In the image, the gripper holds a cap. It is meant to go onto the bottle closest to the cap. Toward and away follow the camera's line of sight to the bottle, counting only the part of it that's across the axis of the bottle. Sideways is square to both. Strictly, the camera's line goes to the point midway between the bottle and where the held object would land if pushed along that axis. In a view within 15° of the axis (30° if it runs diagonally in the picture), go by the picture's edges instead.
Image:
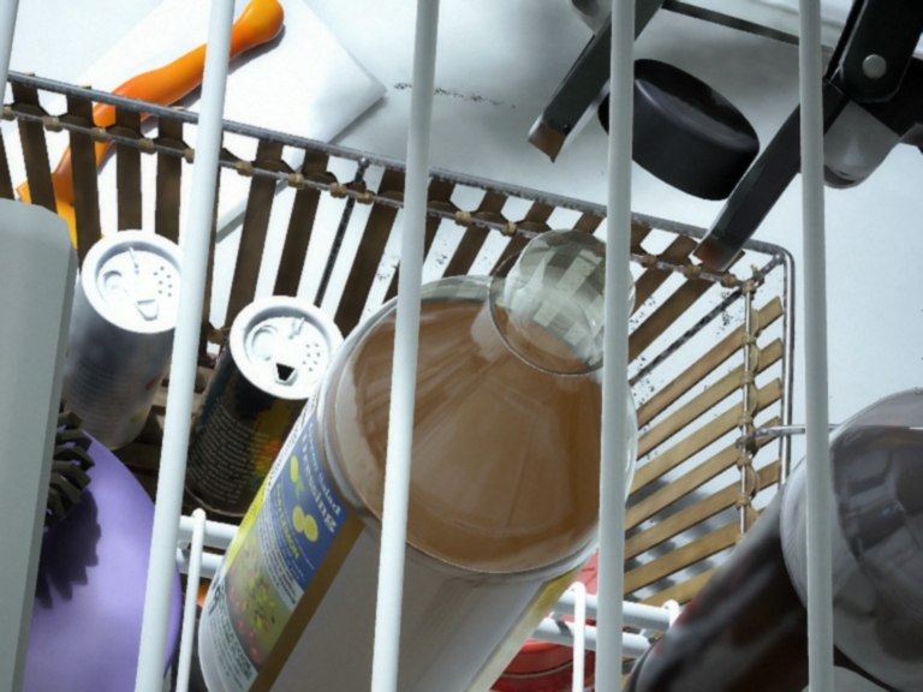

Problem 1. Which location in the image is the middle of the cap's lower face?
[663, 151]

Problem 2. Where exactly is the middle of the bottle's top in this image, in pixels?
[578, 279]

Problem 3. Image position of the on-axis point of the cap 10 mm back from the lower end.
[692, 110]

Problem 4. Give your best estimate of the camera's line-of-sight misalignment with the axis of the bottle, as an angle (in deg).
37

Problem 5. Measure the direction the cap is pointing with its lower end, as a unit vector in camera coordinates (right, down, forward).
[-0.51, 0.76, 0.40]

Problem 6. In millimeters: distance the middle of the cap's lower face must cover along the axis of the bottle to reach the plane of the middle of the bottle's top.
31 mm

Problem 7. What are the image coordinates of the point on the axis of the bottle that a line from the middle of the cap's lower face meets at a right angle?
[632, 196]

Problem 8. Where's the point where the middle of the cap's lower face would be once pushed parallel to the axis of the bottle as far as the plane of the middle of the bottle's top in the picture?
[609, 235]

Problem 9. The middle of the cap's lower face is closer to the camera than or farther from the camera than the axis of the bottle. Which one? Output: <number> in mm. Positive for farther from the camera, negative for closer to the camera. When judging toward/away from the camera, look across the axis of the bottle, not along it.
13

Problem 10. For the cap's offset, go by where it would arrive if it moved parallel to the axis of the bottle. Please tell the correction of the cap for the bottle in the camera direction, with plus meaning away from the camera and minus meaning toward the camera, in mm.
-13 mm

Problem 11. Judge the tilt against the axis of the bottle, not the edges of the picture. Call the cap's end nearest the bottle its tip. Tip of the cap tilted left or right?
Left

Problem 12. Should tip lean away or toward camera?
away

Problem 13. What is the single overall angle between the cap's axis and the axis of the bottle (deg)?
31
